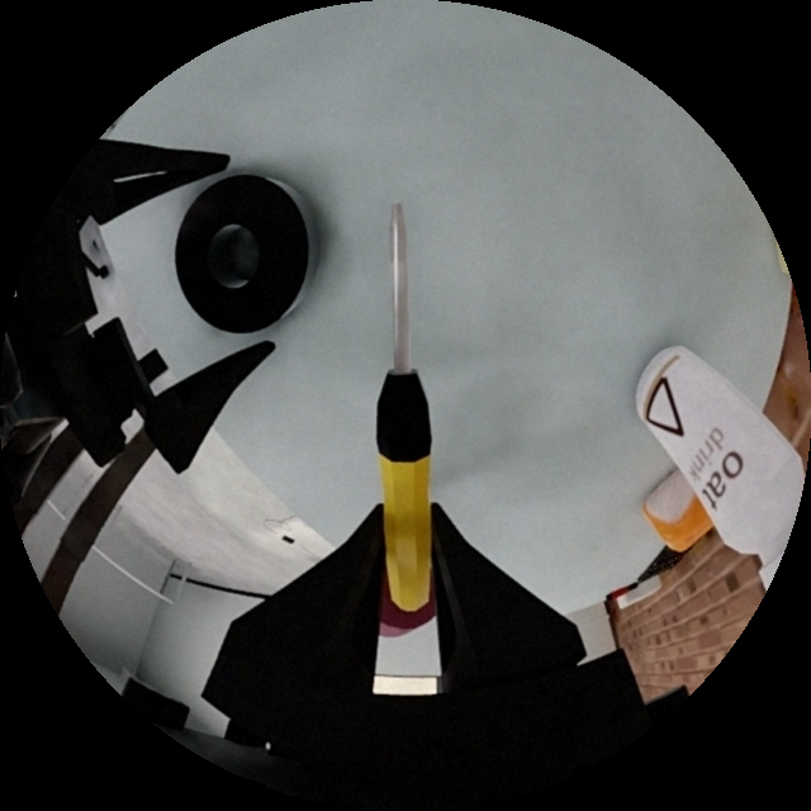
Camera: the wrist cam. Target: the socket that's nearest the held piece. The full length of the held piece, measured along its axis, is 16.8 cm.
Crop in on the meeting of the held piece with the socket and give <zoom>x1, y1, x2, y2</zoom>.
<zoom>340, 500, 520, 680</zoom>
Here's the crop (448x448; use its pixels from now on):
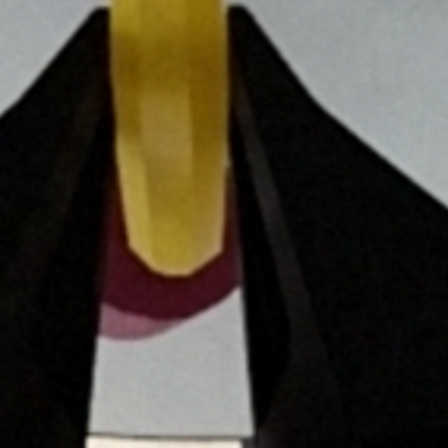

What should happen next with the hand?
Tilt the held piece's tail end 15° to the right and 14° toward the bottom of the picture, pivoting on its leading end. Move the held piece 1.2 cm toward the top of the picture. Then slide it straight in.

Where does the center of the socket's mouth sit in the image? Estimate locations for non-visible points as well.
(160, 223)

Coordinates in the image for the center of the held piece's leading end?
(177, 251)

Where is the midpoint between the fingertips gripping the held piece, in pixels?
(170, 34)

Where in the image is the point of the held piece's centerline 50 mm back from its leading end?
(172, 110)

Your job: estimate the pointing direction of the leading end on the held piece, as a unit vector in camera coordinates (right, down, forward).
[0.03, 0.93, 0.37]

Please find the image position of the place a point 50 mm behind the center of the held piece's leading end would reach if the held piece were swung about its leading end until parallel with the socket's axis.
(259, 174)

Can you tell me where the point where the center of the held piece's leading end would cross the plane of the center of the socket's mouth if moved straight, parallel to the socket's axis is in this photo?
(158, 269)
